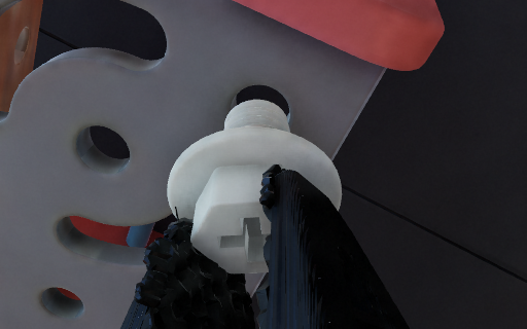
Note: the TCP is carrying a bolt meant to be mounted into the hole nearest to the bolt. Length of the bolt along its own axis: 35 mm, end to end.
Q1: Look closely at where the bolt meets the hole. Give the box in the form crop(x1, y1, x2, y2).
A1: crop(100, 20, 350, 270)
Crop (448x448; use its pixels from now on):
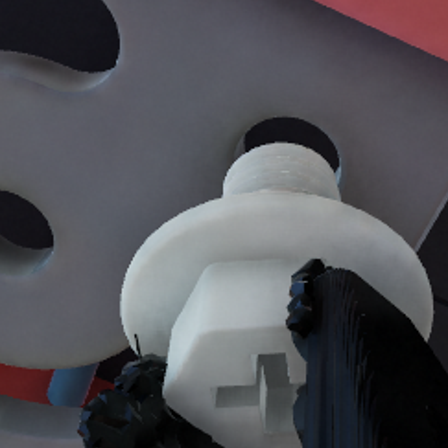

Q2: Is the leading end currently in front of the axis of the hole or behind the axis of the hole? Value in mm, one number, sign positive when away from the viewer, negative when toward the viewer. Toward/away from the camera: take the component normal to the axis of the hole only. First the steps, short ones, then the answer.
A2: Leading end at [282, 179], hole at [286, 169]
Gap along the axis ≈ 10.4 mm
Pushed straight in, it lands at [293, 148]
Its miss has a component of 21.7 px toward the viewer
Scale that way ≈ 6.38 px/mm
Offset = 21.7 / 6.38 = 3.4 mm
So: -3.4

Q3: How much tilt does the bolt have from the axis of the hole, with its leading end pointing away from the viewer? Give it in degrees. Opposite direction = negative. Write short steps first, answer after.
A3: Leading end at [282, 179]
30 mm back along its center line: [276, 352]
If it were straight, that would be at [239, 304]
The difference has a component of 39.4 px away from the viewer
At about 7.83 px/mm, that's 39.4 / 7.83 = 5.0 mm
Its back end leans asin(5.0 / 30) = 10° that way, so its leading end points toward the viewer
So: -10

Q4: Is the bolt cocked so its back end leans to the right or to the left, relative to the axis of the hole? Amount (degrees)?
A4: 10° right
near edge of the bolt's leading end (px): [298, 138]
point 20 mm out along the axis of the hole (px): [263, 235]
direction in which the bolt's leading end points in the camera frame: [0.01, -0.68, 0.73]
